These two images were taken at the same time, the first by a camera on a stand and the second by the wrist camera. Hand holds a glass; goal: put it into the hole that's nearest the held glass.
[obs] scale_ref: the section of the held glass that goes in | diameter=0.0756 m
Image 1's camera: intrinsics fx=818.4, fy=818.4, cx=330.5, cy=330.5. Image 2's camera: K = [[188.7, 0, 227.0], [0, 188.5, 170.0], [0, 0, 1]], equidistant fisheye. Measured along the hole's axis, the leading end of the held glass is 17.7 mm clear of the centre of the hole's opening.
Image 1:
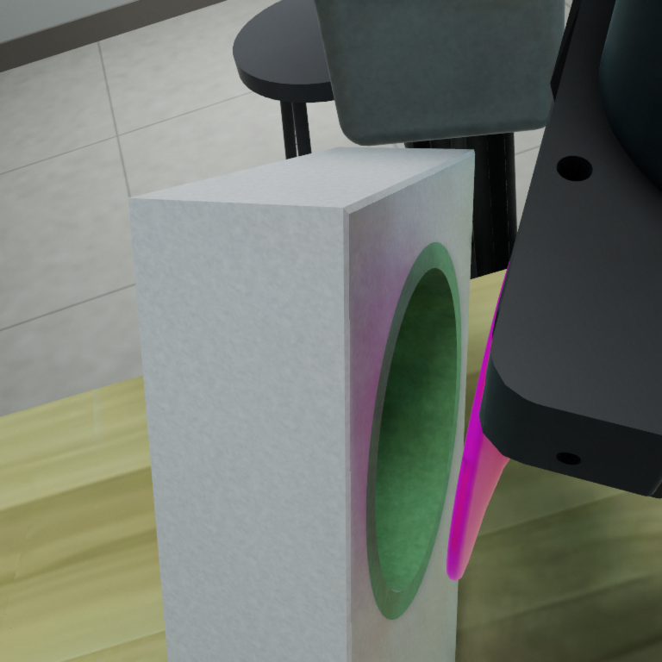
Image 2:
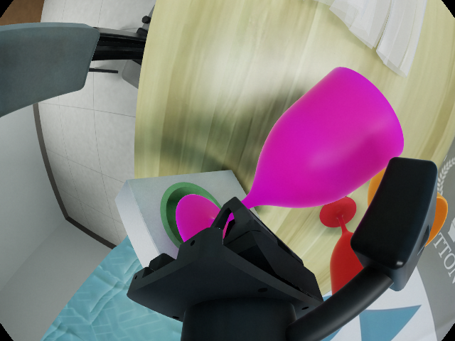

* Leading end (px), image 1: (485, 406)
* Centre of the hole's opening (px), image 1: (423, 427)
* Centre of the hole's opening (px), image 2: (199, 219)
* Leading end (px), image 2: (208, 229)
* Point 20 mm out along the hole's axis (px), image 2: (211, 211)
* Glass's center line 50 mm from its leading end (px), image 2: (249, 201)
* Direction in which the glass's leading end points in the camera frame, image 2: [-0.73, 0.58, 0.36]
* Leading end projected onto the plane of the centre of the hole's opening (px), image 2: (197, 235)
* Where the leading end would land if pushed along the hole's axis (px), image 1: (408, 397)
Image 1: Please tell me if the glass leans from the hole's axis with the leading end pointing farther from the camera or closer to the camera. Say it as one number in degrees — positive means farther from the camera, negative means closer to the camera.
-5
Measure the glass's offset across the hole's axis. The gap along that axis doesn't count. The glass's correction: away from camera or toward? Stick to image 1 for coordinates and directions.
Away from the camera.
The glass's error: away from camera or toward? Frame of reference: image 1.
Toward the camera.
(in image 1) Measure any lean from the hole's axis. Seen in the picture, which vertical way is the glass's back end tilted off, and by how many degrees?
Down, 5°
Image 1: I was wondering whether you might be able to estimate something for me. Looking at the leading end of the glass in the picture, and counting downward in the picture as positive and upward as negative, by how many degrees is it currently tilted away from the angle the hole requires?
-5°
